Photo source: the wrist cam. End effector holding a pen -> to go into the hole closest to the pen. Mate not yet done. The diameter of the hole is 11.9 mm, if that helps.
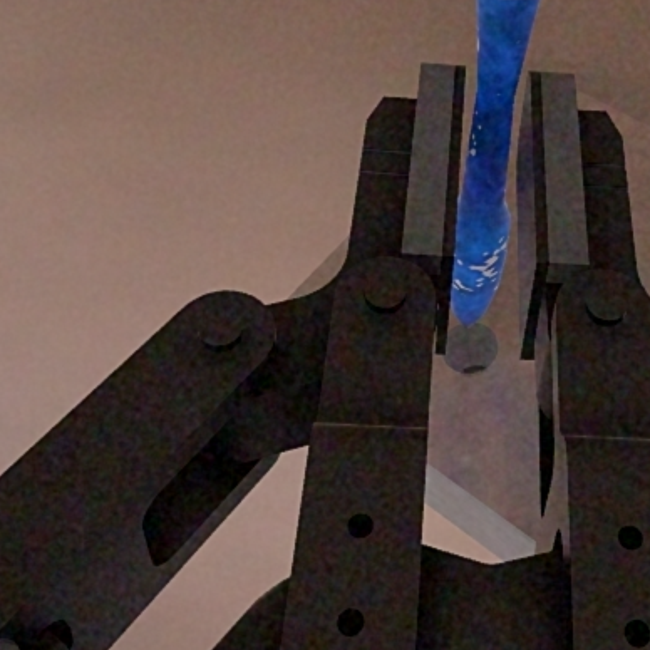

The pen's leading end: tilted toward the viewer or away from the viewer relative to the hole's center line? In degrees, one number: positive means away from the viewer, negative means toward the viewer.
9
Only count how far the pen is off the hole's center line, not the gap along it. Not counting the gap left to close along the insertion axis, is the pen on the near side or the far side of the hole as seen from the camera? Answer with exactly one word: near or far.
far
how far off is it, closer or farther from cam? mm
farther, 1 mm
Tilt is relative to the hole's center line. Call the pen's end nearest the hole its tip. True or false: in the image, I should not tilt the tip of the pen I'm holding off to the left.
True
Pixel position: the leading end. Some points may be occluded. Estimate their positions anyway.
(466, 324)
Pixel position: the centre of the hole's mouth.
(469, 347)
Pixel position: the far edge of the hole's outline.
(465, 322)
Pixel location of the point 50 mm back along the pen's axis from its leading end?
(482, 206)
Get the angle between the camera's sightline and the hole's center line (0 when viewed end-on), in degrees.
30°
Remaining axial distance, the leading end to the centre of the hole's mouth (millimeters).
8 mm
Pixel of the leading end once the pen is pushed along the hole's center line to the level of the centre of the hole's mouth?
(469, 343)
